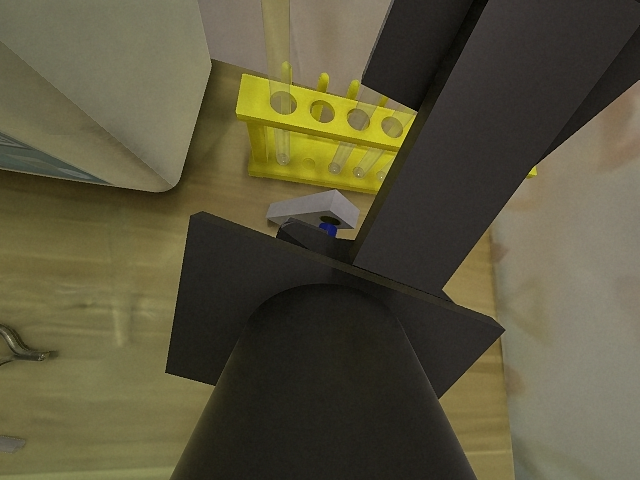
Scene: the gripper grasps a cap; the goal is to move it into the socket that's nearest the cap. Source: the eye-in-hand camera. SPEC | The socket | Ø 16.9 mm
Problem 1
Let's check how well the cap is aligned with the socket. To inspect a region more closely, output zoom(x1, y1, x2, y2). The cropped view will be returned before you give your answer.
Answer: zoom(290, 160, 390, 260)
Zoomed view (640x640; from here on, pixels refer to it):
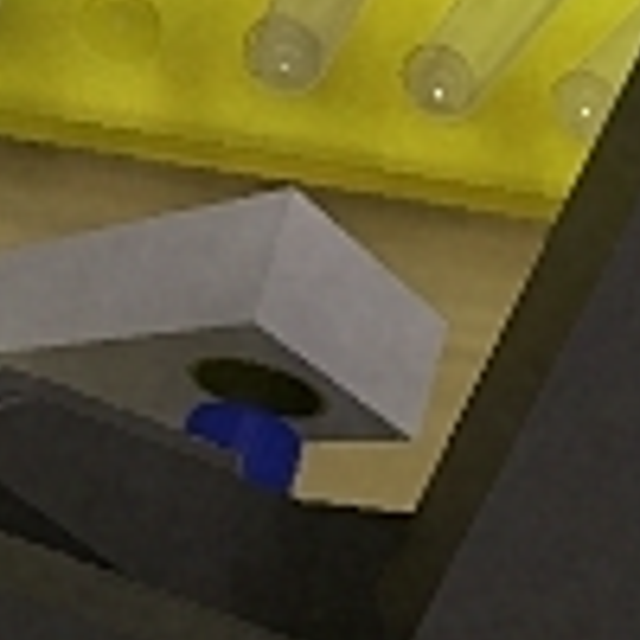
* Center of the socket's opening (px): (258, 389)
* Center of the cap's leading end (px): (245, 428)
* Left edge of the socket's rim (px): (194, 371)
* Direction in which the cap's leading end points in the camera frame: [0.27, -0.92, 0.28]
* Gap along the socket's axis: 4 mm
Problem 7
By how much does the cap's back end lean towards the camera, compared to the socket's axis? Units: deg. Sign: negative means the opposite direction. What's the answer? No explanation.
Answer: 3
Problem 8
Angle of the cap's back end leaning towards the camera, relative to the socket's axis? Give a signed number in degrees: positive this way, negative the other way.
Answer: 3
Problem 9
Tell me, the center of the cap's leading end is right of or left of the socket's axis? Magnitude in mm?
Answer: 0 mm
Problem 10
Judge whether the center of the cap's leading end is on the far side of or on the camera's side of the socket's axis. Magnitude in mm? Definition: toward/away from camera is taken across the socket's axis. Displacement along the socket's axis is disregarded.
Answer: Unclear from this view: probably between 1 mm to the camera's side and 9 mm to the far side. I'd look again from closer, or from another side.
